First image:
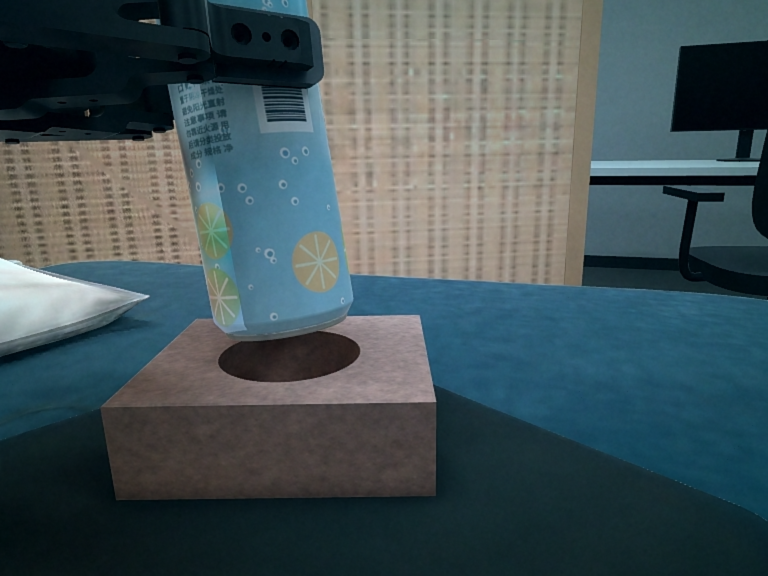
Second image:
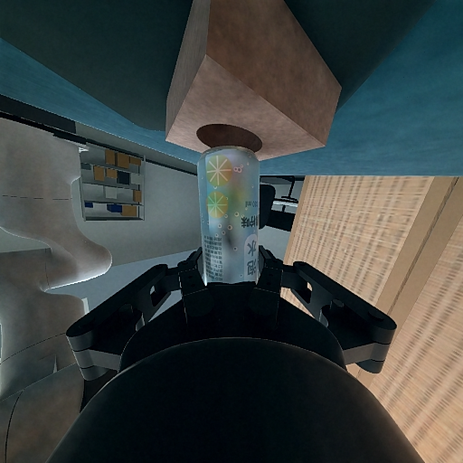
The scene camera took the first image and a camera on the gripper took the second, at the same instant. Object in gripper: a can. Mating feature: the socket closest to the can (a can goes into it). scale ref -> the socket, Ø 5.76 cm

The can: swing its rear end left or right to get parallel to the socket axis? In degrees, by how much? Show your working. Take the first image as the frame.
Leading end at (288, 326)
50 mm back along its center line: (267, 202)
If it were straight, that would be at (279, 202)
The difference has a component of 12.0 px left
At about 2.62 px/mm, that's 12.0 / 2.62 = 4.6 mm
Its rear end leans asin(4.6 / 50) = 5° that way, so its leading end points right
Answer: 5° right

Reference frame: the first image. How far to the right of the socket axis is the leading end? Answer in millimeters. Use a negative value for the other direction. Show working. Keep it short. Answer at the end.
Leading end at (288, 326), socket at (290, 353)
Gap along the axis ≈ 11.7 mm
Pushed straight in, it lands at (289, 352)
Its miss has a component of 0.8 px left
Scale that way ≈ 2.46 px/mm
Offset = 0.8 / 2.46 = 0.3 mm
Answer: -0.3

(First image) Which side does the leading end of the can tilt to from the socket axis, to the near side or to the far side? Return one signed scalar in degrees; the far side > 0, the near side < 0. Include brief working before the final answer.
If it were straight, the can would be seen about 72° from end-on
It's seen about 80° from end-on
Its rear end leans 80 - 72 = 8° to the far side, so its leading end points to the near side
Answer: -8

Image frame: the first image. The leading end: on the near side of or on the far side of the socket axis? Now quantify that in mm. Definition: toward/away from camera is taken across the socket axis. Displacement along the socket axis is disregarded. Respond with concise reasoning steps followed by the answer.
The first image: leading end at (288, 326), socket at (290, 353)
The second image: leading end at (228, 157), socket at (229, 142)
Let g be the gap along the axis, d the offset away from the first image's camera, and s the offset to the right in the first image
s ≈ -0.3 mm
In the first image it looks 11.0 mm out along the axis: 0.93 g + 0.36 d = 11.0
In the second image it looks 0.4 mm across the axis (right is positive): 0.96 d - 0.29 s = 0.4
Solving: g = 11.7 mm, d = 0.3 mm
Answer: 0.3 mm to the far side
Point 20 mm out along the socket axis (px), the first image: (287, 306)
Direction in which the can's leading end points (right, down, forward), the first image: [0.14, 0.98, 0.14]
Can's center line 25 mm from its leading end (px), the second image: (228, 186)
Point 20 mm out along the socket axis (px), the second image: (226, 166)
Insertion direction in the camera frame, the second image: [0.15, -0.96, -0.22]
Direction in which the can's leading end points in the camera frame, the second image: [-0.01, -0.98, -0.19]
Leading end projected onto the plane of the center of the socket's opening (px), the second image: (230, 142)
